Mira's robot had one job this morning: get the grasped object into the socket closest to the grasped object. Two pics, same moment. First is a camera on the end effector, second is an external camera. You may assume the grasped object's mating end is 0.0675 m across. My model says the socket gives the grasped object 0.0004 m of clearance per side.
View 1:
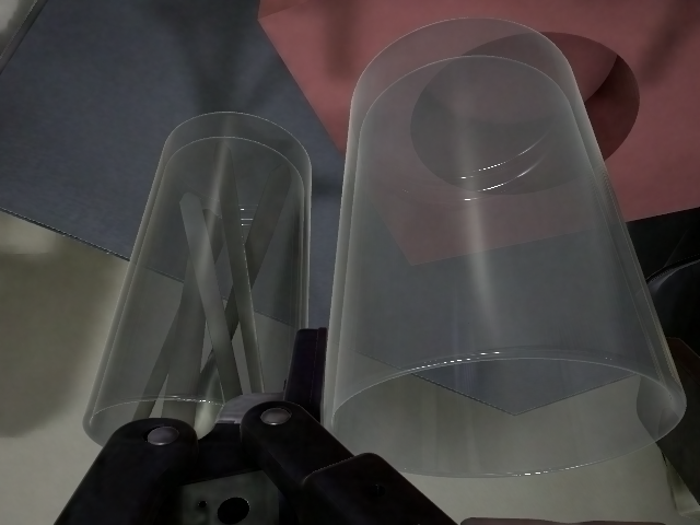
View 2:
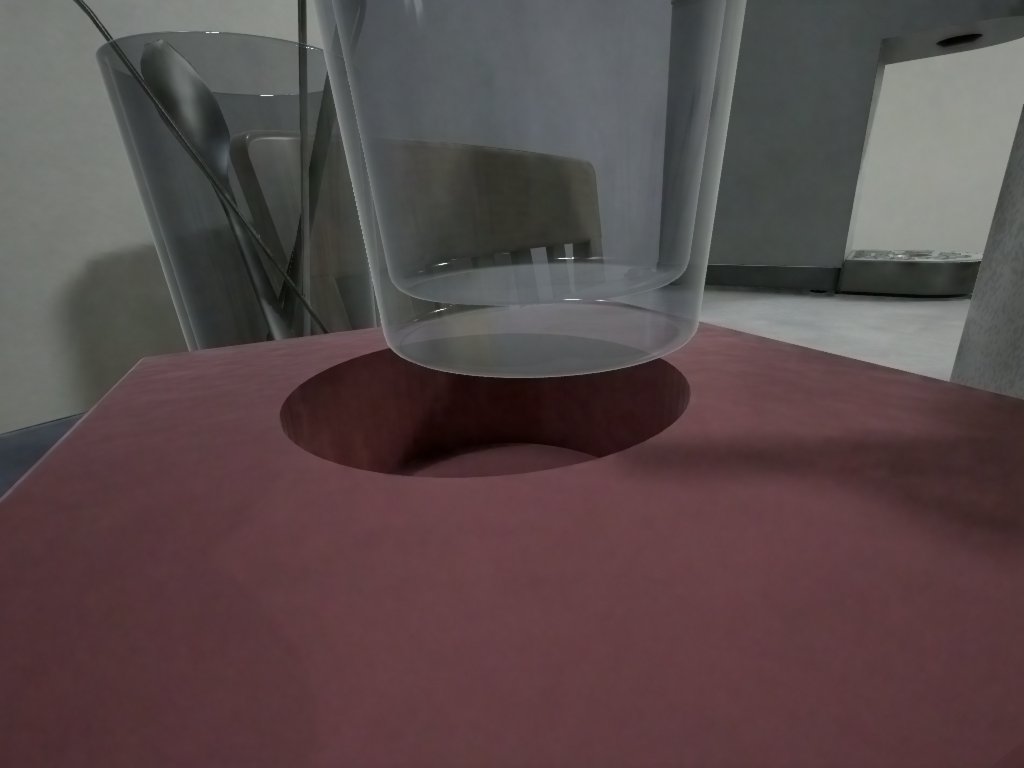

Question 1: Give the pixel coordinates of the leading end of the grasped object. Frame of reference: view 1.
x=460, y=105
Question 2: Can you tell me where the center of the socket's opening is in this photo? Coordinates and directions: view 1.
x=521, y=124
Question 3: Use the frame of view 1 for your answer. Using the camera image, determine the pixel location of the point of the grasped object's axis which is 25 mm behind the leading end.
x=467, y=170
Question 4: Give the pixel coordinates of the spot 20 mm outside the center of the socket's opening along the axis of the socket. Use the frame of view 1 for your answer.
x=529, y=173
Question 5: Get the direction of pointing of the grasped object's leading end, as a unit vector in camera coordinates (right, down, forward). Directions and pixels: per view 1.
[0.01, -0.84, 0.54]
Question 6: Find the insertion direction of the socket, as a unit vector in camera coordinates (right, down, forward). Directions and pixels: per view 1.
[0.03, -0.83, 0.55]
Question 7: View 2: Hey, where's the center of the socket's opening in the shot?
x=487, y=379
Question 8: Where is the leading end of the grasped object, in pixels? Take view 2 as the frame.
x=538, y=330
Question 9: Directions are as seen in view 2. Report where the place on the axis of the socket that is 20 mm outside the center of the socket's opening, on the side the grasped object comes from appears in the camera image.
x=480, y=264
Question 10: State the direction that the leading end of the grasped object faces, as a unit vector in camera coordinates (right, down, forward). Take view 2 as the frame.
[0.05, 0.94, 0.35]
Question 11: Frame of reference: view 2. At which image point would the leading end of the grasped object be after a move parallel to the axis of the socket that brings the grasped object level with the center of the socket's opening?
x=539, y=346
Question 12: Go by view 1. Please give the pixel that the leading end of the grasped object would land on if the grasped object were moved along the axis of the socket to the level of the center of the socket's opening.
x=459, y=97
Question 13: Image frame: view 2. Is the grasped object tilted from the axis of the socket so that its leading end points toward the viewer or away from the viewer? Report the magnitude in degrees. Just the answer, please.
1 degree away
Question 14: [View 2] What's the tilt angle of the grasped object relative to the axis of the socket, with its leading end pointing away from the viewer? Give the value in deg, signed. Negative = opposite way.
1
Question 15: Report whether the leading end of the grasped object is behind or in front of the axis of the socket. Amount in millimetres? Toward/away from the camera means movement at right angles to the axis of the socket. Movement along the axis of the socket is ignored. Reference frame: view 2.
20.7 mm behind
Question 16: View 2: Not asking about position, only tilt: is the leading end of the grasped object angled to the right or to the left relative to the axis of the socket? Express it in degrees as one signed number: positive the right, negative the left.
1
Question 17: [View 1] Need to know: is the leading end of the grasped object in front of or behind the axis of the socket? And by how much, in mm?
15.6 mm in front
